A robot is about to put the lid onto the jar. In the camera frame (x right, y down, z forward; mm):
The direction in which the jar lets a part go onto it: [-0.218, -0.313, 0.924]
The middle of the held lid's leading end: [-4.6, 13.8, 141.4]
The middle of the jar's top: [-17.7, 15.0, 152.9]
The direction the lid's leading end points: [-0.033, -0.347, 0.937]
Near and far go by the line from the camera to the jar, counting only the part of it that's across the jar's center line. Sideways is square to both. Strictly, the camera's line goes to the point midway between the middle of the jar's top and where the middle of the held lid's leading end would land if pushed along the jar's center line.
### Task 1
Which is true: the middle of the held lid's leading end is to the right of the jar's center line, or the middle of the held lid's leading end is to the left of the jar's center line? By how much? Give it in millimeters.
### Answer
11.4 mm right
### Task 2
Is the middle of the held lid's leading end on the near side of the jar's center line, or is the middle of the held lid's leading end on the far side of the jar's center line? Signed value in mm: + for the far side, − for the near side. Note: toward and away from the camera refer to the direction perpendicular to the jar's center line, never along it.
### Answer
-1.6
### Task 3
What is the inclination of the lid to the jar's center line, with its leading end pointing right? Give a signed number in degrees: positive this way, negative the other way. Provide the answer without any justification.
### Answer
11
